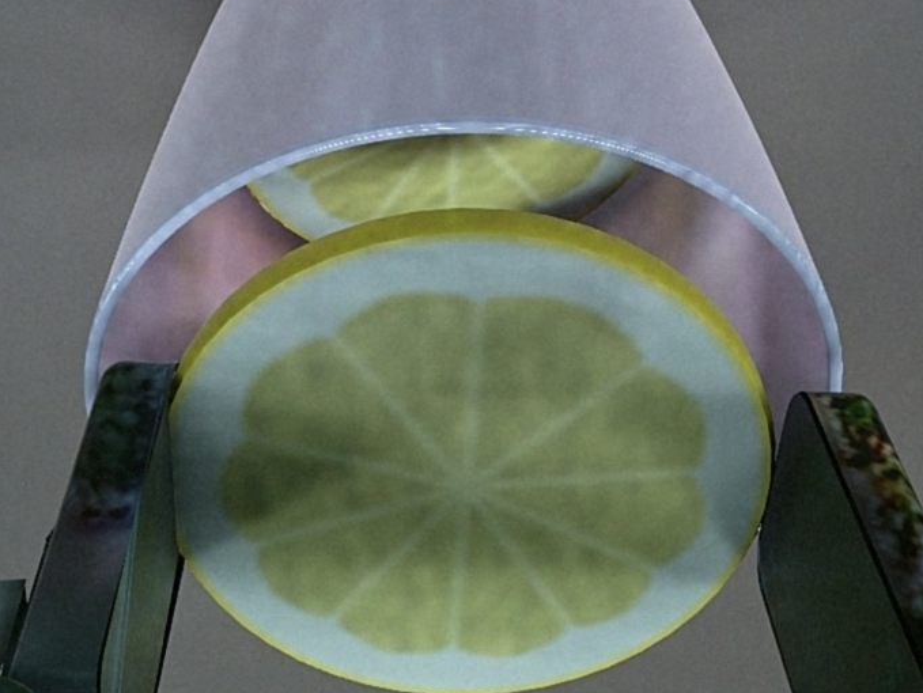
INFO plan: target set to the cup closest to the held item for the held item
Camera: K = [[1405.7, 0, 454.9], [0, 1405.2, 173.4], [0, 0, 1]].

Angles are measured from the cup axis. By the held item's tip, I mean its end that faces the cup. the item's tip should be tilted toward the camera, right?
yes
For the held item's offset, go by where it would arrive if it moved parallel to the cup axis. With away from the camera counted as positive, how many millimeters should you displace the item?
1.4 mm
